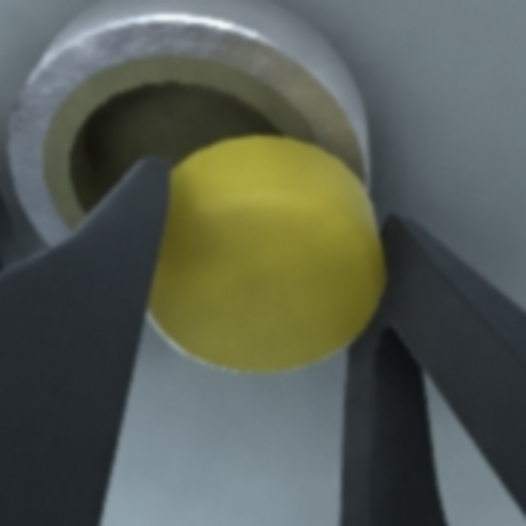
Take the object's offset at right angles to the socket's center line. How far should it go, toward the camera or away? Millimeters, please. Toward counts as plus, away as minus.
+3.3 mm

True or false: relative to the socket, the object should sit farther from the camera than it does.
False

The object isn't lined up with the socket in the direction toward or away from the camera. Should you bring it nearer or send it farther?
Nearer

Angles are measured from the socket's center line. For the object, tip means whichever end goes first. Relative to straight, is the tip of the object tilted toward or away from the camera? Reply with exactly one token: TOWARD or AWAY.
AWAY

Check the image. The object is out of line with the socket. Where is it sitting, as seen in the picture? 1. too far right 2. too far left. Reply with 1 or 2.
1

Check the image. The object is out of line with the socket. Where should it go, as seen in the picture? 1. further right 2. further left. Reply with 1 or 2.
2

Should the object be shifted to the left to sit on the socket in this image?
Yes

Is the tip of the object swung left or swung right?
It's swung left.
